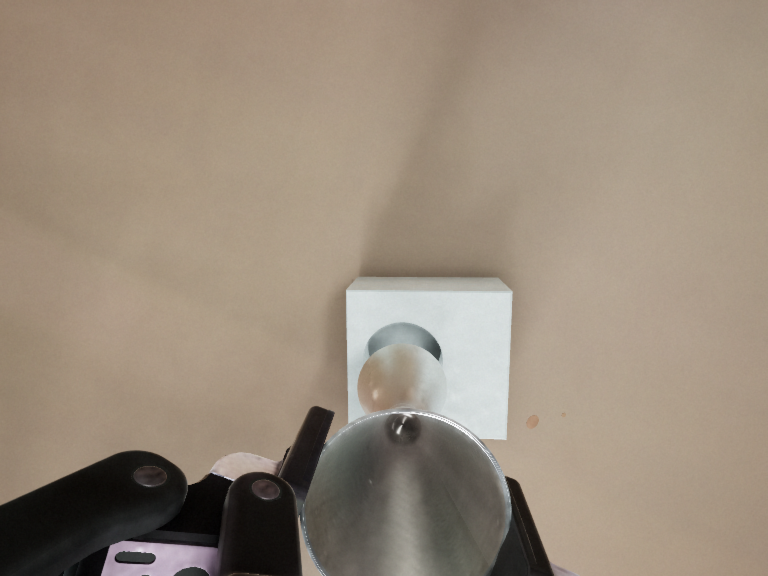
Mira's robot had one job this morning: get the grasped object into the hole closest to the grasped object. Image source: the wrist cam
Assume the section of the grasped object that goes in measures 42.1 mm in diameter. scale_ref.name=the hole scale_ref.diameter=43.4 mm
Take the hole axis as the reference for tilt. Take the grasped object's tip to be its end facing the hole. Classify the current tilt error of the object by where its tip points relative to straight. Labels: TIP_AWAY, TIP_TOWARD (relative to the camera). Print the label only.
TIP_AWAY
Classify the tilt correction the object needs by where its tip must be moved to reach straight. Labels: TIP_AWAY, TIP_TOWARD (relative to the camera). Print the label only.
TIP_TOWARD
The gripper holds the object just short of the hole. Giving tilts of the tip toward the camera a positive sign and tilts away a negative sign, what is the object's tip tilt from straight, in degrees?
-8°
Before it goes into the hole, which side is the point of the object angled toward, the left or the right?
It's angled toward the left.
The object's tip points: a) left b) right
a
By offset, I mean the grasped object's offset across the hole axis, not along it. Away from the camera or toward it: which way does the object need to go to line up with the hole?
toward
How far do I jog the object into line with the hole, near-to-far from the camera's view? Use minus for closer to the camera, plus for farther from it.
-1.1 mm
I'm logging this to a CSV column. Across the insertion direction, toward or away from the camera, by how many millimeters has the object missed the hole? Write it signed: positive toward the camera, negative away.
-1.1
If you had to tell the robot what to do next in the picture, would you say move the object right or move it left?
I'd say move it left.
